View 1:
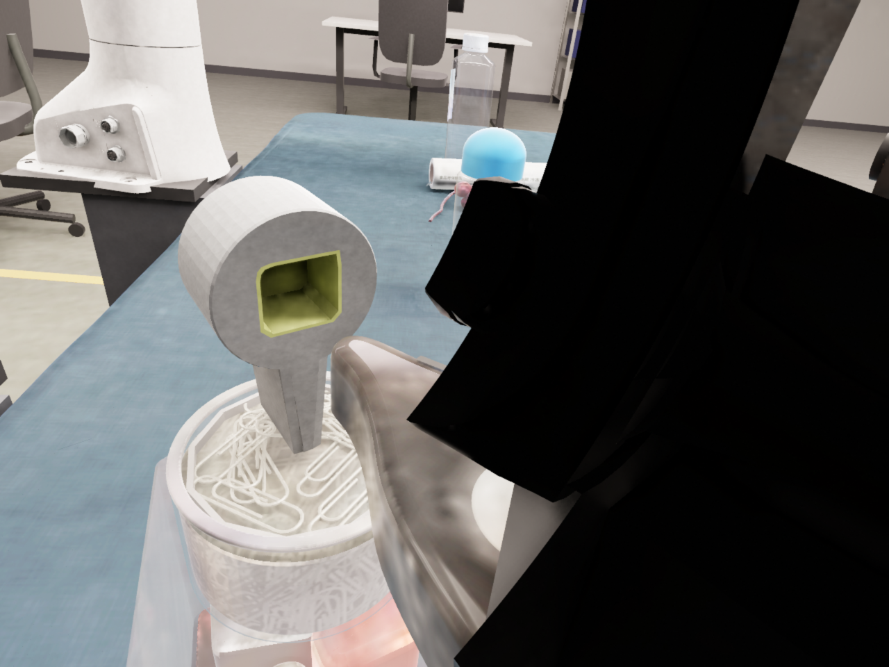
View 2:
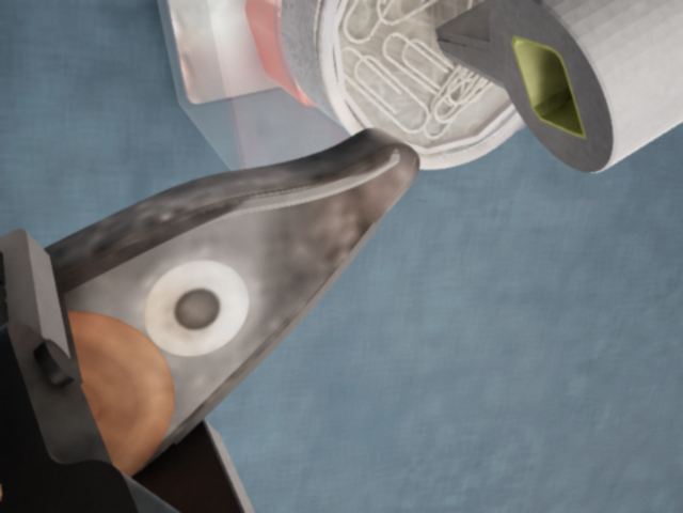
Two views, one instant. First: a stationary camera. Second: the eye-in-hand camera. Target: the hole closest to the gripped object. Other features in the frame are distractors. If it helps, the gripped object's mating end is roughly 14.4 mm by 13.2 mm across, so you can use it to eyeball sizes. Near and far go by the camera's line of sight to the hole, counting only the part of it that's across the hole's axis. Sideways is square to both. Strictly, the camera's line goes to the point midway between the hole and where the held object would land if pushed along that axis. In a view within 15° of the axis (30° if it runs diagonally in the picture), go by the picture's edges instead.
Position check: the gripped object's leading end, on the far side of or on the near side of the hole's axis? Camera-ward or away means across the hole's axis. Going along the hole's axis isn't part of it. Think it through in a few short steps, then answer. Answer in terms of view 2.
View 2: leading end at [404, 144], hole at [547, 86]
View 1: leading end at [342, 367], hole at [301, 294]
Let g be the gap along the axis, d the offset away from view 2's camera, and s the offset downward in view 2
s ≈ -4.1 mm
In view 2 it looks 24.4 mm out along the axis: 0.91 g + 0.41 d + 0.01 s = 24.4
In view 1 it looks 12.9 mm out along the axis: 0.58 g + 0.81 d + 0.11 s = 12.9
Solving: g = 28.7 mm, d = -4.1 mm
Answer: Near side
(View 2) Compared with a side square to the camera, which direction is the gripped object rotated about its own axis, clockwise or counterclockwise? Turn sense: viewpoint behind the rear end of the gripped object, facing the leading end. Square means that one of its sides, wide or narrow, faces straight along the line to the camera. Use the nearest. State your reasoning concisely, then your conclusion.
Across its leading end, its midline runs from [397, 130] to [411, 157]
Square to the camera, that would run from [394, 130] to [414, 158]
So it's rolled about 30° clockwise
Answer: Clockwise
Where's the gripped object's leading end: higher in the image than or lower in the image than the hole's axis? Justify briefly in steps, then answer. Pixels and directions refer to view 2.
Leading end at [404, 144], hole at [547, 86]
Gap along the axis ≈ 28.7 mm
Pushed straight in, it lands at [544, 61]
Its miss has a component of 23.5 px toward the top of the picture
Scale that way ≈ 5.74 px/mm
Offset = 23.5 / 5.74 = 4.1 mm
Answer: Higher
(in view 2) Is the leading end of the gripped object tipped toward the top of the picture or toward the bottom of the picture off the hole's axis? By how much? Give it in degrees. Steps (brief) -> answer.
Leading end at [404, 144]
50 mm back along its center line: [159, 321]
If it were straight, that would be at [143, 299]
The difference has a component of 26.9 px toward the bottom of the picture
At about 6.2 px/mm, that's 26.9 / 6.2 = 4.3 mm
Its rear end leans asin(4.3 / 50) = 5° that way, so its leading end points toward the top of the picture
Answer: Up, 5°
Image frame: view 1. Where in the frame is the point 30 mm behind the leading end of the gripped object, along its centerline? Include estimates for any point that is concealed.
[467, 475]
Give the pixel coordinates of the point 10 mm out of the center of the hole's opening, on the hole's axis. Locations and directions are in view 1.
[323, 317]
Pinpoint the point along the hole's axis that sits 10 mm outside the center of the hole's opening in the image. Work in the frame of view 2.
[500, 114]
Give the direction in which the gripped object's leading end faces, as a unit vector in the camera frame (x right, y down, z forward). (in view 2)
[0.80, -0.59, 0.10]
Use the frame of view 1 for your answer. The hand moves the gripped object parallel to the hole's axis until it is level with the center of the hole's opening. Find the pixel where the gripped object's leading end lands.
[274, 293]
